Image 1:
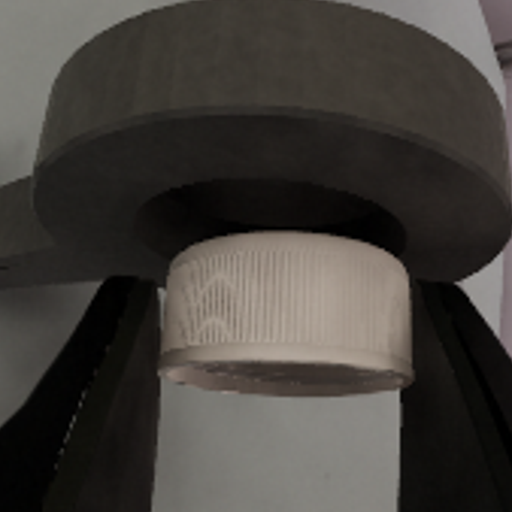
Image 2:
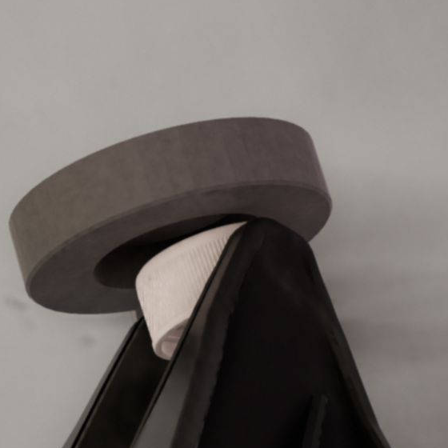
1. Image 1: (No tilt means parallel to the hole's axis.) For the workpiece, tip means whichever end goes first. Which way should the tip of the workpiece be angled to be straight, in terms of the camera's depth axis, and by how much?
Away from the camera, 2°
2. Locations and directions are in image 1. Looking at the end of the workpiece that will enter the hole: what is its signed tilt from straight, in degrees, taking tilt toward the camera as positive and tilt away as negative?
2°
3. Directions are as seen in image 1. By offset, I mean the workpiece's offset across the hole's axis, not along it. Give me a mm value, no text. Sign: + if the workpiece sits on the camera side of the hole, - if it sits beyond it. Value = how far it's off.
-4.4
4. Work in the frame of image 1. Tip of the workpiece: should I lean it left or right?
Right.
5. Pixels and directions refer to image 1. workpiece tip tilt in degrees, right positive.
-2
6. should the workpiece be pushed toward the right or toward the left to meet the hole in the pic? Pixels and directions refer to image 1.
toward the left
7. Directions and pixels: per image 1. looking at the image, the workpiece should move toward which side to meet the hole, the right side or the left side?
the left side
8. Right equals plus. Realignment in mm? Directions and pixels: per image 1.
-2.5 mm
